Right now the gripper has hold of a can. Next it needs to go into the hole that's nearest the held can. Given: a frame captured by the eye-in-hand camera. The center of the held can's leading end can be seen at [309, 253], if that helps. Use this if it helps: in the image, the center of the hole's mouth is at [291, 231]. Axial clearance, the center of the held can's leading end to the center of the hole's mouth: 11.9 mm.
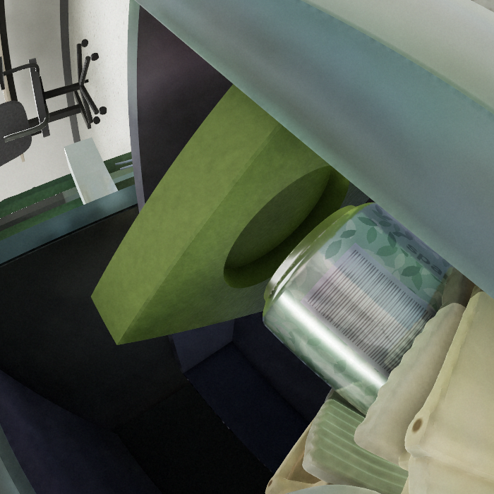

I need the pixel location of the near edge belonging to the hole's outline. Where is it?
[265, 204]
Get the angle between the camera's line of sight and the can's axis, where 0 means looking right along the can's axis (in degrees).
78 degrees
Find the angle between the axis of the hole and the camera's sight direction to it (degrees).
70 degrees
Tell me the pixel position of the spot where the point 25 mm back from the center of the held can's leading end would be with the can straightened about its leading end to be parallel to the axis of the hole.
[355, 297]
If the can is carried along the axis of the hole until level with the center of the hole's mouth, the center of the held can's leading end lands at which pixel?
[290, 233]
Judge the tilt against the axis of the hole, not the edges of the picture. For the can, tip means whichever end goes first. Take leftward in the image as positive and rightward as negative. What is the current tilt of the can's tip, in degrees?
2°
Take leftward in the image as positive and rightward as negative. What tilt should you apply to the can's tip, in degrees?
-2°
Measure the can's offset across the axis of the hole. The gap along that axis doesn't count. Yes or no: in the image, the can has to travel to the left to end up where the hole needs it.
No
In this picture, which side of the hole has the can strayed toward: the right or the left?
It has strayed toward the left.
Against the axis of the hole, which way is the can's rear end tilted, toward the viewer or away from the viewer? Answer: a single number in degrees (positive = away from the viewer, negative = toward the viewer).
4
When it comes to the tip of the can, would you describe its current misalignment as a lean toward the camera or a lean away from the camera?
Toward
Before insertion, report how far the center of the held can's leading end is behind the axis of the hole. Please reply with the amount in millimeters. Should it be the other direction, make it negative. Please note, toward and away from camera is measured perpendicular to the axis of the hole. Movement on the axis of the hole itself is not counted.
0.8
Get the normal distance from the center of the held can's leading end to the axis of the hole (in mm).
1.2 mm
